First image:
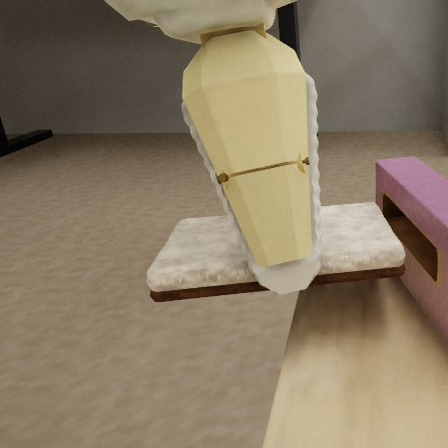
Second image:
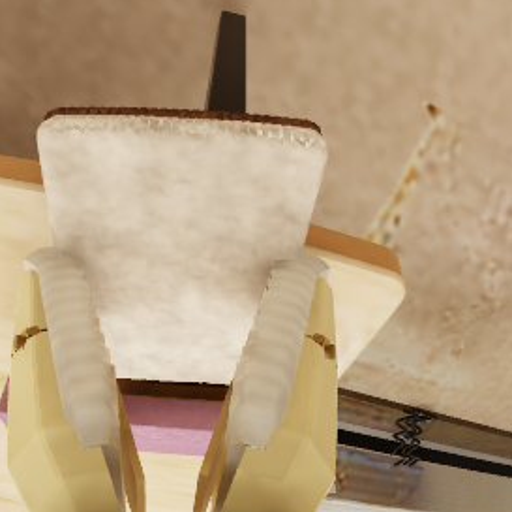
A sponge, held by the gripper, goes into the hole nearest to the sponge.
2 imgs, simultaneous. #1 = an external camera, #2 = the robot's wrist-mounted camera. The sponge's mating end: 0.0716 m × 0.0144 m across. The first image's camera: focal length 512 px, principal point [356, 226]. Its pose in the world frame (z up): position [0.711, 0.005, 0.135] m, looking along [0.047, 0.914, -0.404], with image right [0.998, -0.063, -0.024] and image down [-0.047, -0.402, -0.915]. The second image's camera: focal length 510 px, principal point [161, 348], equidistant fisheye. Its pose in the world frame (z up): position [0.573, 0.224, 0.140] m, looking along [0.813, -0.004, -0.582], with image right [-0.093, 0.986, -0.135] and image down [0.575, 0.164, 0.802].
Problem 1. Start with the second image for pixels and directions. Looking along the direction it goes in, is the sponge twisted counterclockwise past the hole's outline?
Yes.
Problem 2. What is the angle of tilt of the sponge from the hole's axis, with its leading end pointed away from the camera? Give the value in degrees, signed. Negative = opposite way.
+1
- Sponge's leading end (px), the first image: [391, 234]
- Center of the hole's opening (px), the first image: [406, 232]
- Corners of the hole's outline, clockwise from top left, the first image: [382, 191], [438, 249], [436, 284], [382, 219]
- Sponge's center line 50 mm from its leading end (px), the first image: [287, 244]
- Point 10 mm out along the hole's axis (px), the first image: [387, 234]
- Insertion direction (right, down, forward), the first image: [0.96, -0.13, 0.24]
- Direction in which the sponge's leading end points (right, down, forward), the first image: [0.99, -0.09, 0.12]
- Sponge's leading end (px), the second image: [170, 369]
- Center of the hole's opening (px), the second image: [172, 380]
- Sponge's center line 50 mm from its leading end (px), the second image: [175, 278]
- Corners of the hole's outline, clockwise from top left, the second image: [90, 358], [265, 368], [264, 403], [81, 391]
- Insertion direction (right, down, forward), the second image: [0.12, 0.60, 0.79]
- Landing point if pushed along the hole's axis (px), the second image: [172, 380]
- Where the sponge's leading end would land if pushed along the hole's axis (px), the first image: [406, 232]
